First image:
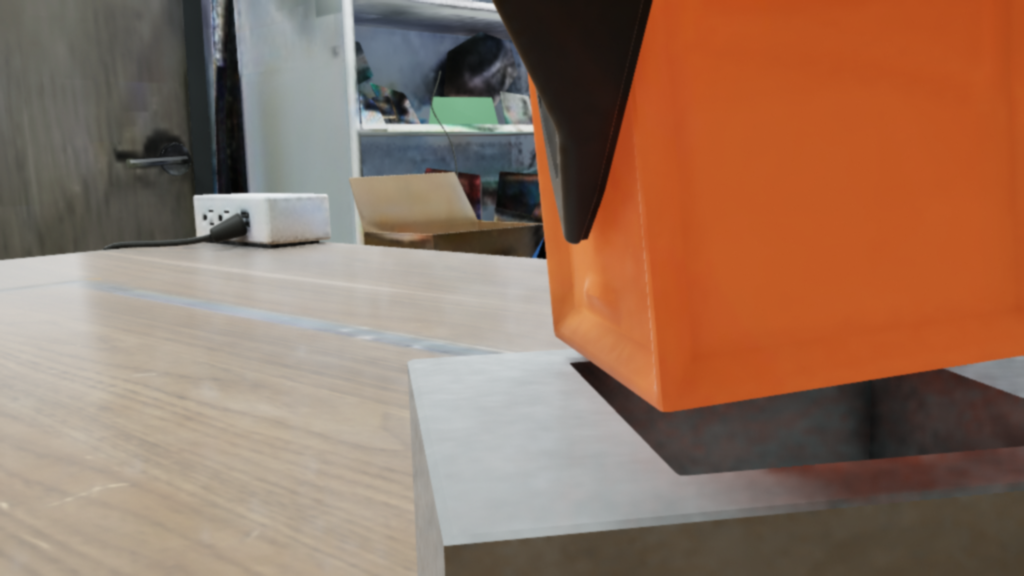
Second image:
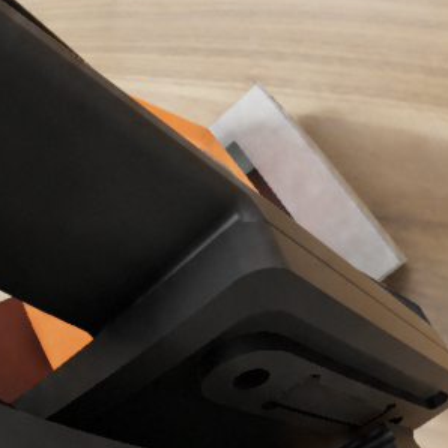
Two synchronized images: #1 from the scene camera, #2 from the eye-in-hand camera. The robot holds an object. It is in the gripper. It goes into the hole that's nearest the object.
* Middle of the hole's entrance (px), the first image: (799, 393)
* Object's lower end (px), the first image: (771, 342)
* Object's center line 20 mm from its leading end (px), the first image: (762, 206)
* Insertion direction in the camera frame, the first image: [0.03, 0.99, 0.15]
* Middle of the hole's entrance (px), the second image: (217, 254)
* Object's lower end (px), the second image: (196, 243)
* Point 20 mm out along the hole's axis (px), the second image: (189, 253)
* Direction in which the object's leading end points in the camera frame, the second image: [0.55, 0.18, 0.82]
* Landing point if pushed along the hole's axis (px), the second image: (204, 243)
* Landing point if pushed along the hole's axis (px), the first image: (771, 384)
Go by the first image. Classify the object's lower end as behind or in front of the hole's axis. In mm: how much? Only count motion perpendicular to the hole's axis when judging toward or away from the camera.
4.4 mm behind
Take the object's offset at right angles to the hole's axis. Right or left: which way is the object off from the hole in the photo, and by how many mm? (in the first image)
Left, 3.9 mm
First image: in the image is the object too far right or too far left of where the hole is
too far left
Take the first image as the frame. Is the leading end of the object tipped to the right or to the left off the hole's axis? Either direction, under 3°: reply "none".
Right
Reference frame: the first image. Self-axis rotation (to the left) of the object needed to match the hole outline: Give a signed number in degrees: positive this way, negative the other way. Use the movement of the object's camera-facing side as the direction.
+2
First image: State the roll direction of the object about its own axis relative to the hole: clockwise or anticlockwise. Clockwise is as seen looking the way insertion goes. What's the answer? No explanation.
Anticlockwise
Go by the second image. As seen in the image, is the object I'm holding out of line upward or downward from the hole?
upward
